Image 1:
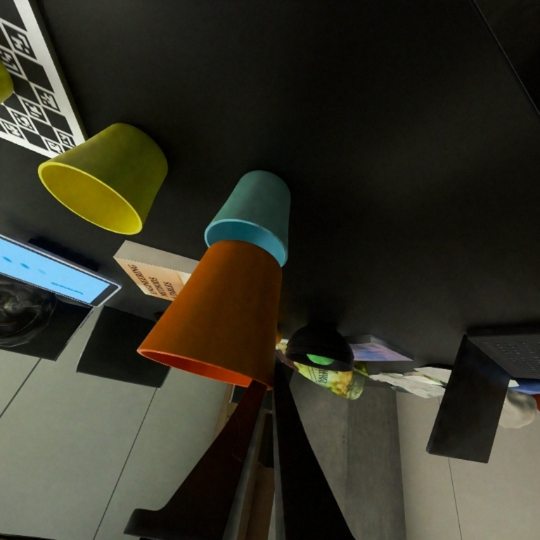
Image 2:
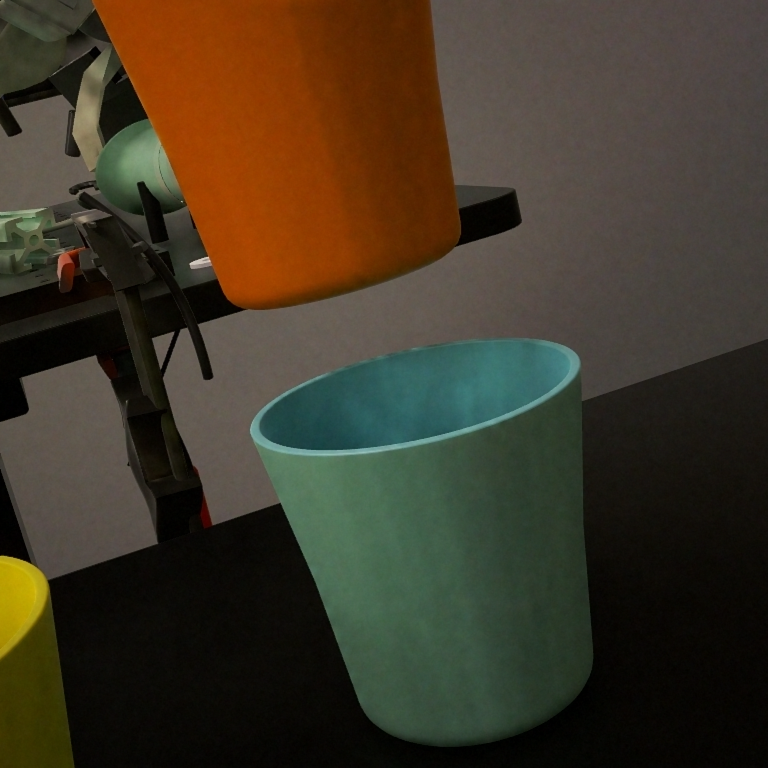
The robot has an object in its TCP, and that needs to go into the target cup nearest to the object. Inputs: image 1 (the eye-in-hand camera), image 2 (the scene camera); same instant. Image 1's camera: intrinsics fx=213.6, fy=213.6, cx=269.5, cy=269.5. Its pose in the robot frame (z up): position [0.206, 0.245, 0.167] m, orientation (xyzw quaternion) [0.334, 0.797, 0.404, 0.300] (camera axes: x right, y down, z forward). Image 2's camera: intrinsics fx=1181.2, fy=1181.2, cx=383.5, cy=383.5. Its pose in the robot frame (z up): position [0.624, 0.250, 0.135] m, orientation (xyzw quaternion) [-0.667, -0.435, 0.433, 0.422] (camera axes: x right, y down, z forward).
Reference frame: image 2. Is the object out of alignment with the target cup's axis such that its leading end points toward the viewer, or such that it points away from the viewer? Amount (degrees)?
Toward, 2°
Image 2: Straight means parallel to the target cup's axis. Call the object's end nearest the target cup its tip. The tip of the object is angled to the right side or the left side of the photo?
It is angled to the right side.
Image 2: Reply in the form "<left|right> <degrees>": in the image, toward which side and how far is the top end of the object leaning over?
left 3
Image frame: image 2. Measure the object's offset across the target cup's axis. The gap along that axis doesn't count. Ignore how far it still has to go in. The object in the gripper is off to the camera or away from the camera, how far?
Away from the camera, 20.3 mm.
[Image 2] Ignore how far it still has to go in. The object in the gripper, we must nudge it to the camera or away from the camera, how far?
To the camera, 20.3 mm.
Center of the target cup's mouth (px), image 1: x=245, y=250
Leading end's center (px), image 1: x=245, y=262
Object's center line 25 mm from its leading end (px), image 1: x=236, y=290
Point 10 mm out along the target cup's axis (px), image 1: x=242, y=258
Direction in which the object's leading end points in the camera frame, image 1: [0.22, -0.81, 0.54]
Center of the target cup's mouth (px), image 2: x=413, y=389
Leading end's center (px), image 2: x=347, y=277
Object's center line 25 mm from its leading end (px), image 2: x=319, y=178
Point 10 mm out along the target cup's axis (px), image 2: x=404, y=349
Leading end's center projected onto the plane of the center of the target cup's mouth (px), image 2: x=369, y=376
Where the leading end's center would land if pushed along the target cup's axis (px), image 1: x=253, y=237
